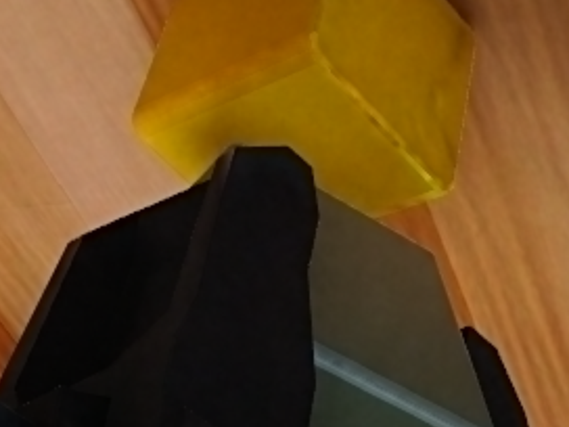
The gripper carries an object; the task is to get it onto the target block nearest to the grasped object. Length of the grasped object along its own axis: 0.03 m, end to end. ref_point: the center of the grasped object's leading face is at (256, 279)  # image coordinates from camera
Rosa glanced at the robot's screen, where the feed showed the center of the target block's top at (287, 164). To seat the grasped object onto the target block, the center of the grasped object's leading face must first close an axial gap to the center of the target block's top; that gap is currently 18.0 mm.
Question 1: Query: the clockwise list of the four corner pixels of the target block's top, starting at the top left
(125, 131), (311, 48), (453, 198), (266, 261)

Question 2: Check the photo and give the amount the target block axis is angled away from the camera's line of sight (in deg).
50°

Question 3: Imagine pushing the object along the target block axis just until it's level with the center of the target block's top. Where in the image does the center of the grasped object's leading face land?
(287, 162)

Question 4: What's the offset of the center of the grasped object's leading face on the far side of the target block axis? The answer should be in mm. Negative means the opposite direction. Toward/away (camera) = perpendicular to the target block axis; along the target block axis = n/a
-0.5

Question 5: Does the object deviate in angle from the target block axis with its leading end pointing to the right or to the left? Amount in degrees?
Left, 16°

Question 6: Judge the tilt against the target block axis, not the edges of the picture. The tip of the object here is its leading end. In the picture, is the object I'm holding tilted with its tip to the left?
Yes

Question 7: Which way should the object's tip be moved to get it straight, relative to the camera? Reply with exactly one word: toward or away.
toward

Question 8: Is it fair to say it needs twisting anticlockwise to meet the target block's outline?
No

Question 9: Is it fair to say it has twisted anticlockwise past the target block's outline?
Yes

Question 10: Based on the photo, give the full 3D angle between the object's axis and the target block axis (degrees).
22°
